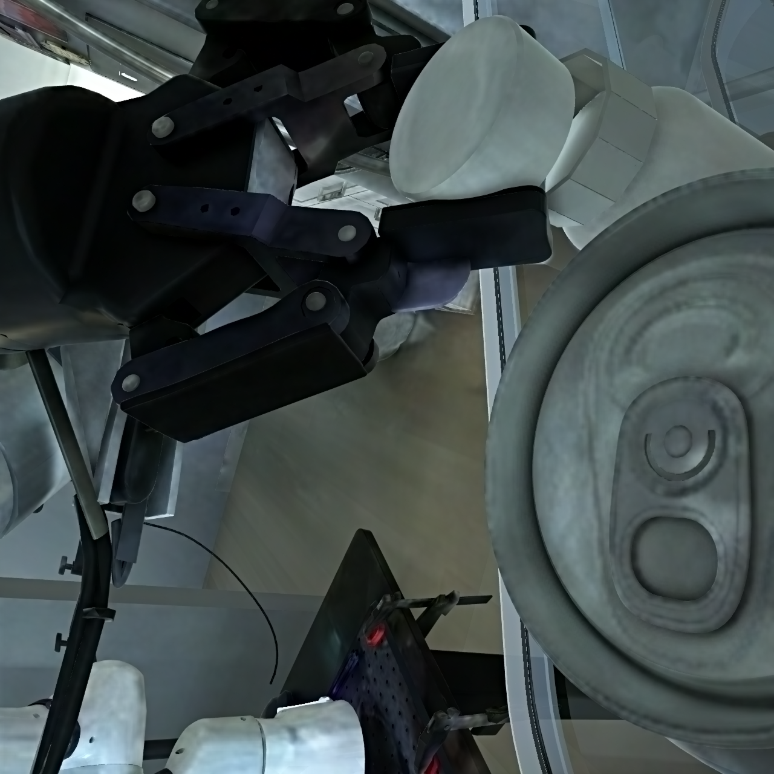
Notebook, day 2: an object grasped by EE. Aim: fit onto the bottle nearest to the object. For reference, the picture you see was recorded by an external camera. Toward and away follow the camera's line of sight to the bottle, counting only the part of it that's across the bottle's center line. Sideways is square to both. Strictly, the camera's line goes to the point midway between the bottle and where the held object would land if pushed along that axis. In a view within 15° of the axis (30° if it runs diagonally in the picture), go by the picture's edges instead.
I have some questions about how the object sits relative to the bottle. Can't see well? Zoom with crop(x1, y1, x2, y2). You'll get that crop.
crop(270, 0, 680, 410)
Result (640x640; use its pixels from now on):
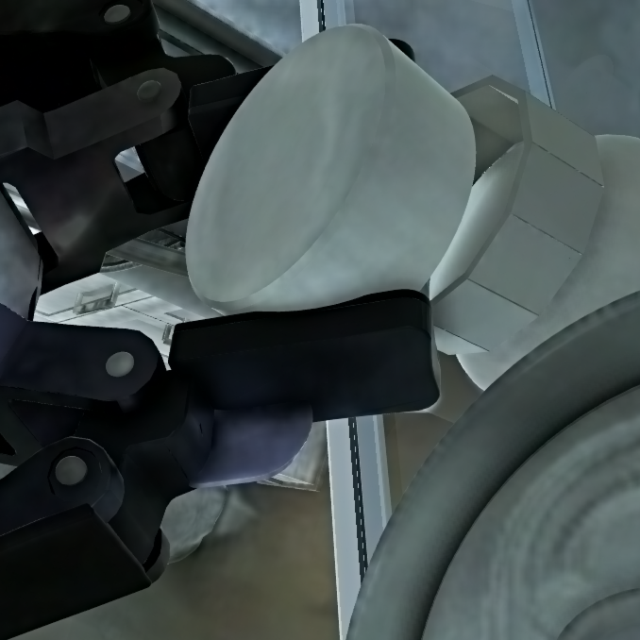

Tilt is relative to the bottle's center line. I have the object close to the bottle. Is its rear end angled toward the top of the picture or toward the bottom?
Top

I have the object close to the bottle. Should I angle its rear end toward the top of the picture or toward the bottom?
Bottom

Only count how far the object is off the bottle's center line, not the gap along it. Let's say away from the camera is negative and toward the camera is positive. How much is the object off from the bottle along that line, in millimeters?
-4.4 mm

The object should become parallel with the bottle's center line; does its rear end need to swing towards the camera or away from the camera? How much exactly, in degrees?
away, 5°

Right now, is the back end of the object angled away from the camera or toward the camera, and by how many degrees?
Toward the camera, 5 degrees
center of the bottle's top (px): (432, 203)
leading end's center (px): (359, 228)
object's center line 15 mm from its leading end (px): (291, 179)
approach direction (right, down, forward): [0.86, 0.22, 0.46]
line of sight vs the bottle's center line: 58°
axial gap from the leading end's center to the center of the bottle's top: 7.0 mm
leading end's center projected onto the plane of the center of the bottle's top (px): (392, 245)
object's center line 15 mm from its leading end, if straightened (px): (282, 188)
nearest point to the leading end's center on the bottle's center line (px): (398, 184)
